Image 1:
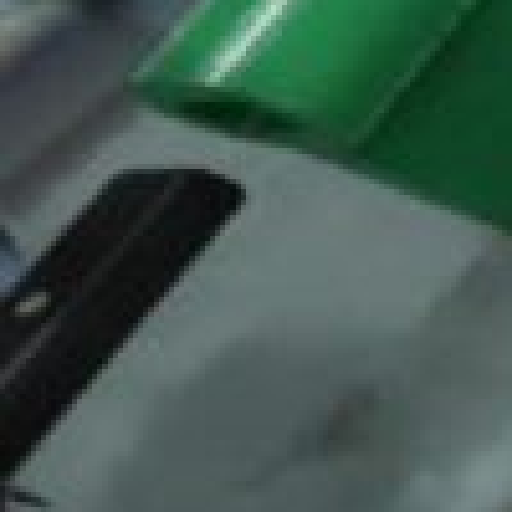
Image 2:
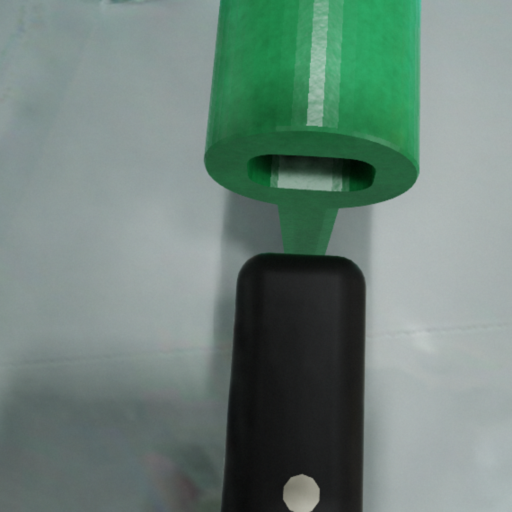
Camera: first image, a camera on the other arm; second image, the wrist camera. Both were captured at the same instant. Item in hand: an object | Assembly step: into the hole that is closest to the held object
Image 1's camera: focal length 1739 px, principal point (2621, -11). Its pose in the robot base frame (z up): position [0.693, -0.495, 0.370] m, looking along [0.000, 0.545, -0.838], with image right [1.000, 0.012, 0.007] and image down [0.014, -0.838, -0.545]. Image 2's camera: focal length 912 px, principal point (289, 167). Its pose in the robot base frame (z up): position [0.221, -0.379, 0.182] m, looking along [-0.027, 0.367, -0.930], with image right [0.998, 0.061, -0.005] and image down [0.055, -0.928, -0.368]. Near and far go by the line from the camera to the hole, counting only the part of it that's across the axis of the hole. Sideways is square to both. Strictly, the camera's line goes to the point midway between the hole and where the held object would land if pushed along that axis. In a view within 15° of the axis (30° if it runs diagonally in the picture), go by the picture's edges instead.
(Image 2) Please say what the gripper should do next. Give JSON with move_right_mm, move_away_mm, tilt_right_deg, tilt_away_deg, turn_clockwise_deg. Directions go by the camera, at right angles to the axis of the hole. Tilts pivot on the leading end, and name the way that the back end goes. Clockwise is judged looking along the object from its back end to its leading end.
{"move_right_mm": 0.5, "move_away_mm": -0.1, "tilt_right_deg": -1, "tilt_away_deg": 1, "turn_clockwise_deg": 0}
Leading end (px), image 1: (192, 174)
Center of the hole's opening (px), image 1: (242, 118)
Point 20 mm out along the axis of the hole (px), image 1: (164, 209)
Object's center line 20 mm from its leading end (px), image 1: (110, 268)
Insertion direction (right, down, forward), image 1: [0.01, -0.84, 0.55]
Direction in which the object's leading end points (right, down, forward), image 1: [0.00, -0.83, 0.56]
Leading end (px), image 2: (302, 259)
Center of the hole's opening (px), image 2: (310, 173)
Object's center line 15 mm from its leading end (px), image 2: (297, 372)
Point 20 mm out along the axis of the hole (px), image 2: (302, 315)
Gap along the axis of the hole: 12 mm
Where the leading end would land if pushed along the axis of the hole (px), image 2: (307, 173)
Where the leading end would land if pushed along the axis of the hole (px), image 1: (240, 118)

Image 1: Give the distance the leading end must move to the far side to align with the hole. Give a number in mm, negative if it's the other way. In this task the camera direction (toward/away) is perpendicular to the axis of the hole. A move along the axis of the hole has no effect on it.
0
